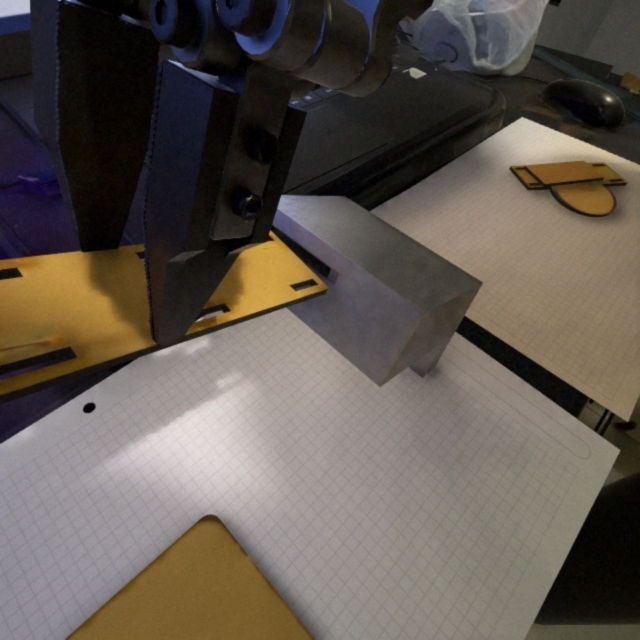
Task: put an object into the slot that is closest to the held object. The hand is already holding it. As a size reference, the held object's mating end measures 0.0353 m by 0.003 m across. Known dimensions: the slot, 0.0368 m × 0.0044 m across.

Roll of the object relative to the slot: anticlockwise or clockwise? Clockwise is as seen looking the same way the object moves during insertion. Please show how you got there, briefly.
Across its leading end, its midline runs from (269, 232) to (327, 291)
Matched to the slot, that would run from (267, 238) to (330, 285)
So it's rolled about 9° clockwise
Answer: clockwise
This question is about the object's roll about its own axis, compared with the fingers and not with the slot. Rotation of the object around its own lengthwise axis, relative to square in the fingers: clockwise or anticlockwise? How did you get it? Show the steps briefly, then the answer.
Across its leading end, its midline runs from (269, 232) to (327, 291)
Square in the fingers, that would run from (267, 238) to (330, 285)
So it's rolled about 9° clockwise
Answer: clockwise
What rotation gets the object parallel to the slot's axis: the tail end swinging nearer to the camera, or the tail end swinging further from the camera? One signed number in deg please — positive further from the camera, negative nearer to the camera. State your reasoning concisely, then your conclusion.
If it were straight, the object would be seen about 42° from end-on
It's seen about 42° from end-on
Its tail end leans 42 - 42 = 0°
Answer: 0
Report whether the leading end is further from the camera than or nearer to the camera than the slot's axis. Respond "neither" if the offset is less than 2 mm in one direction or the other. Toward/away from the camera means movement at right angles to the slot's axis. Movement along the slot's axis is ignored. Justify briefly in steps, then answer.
Leading end at (297, 260), slot at (296, 248)
Gap along the axis ≈ 3.1 mm
Pushed straight in, it lands at (302, 260)
Its miss has a component of 4.7 px nearer to the camera
Scale that way ≈ 1.88 px/mm
Offset = 4.7 / 1.88 = 2.5 mm
Answer: nearer
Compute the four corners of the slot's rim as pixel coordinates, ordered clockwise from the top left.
(267, 221), (331, 268), (327, 278), (264, 231)
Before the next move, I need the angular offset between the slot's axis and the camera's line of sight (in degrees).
42 degrees
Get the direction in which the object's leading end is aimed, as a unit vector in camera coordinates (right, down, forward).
[0.61, -0.26, 0.75]
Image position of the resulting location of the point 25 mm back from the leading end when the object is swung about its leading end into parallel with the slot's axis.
(248, 269)
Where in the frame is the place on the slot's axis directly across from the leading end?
(290, 249)
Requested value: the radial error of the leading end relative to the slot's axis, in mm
5.4 mm
